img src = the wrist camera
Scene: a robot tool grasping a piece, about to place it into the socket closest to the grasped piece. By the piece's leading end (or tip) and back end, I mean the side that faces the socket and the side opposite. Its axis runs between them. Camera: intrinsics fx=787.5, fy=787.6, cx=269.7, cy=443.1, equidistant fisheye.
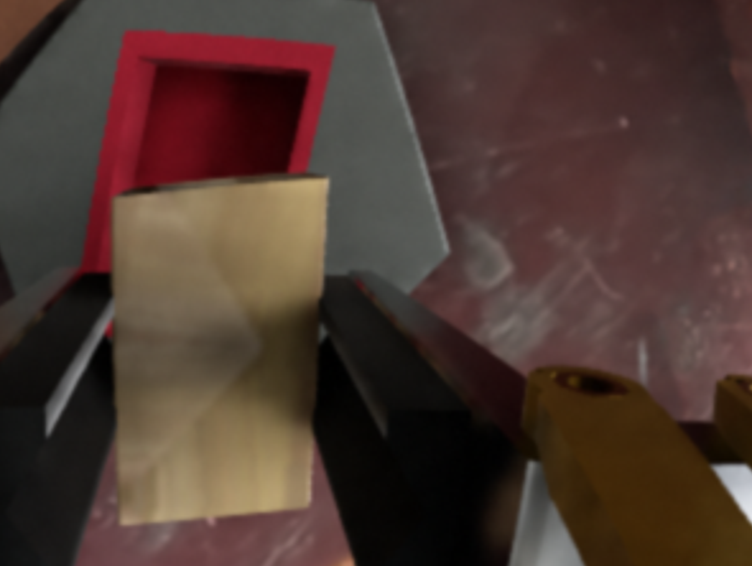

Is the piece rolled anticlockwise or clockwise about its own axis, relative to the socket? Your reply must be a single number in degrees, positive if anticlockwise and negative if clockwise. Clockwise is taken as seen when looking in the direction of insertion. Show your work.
Across its leading end, its midline runs from (131, 318) to (298, 320)
Matched to the socket, that would run from (132, 303) to (296, 335)
So it's rolled about 10° anticlockwise
Answer: 10

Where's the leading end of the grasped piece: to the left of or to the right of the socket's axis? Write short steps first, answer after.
Leading end at (215, 319), socket at (194, 192)
Gap along the axis ≈ 26.2 mm
Pushed straight in, it lands at (237, 293)
Its miss has a component of 41.2 px to the right
Scale that way ≈ 4.73 px/mm
Offset = 41.2 / 4.73 = 8.7 mm
Answer: right

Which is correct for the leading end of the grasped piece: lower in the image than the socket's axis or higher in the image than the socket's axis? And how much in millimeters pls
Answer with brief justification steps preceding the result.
Leading end at (215, 319), socket at (194, 192)
Gap along the axis ≈ 26.2 mm
Pushed straight in, it lands at (237, 293)
Its miss has a component of 100.9 px toward the bottom of the picture
Scale that way ≈ 4.73 px/mm
Offset = 100.9 / 4.73 = 21.3 mm
Answer: 21.3 mm lower
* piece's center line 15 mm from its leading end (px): (215, 339)
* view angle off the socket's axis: 12°
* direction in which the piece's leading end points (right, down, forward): [-0.07, -0.36, 0.93]
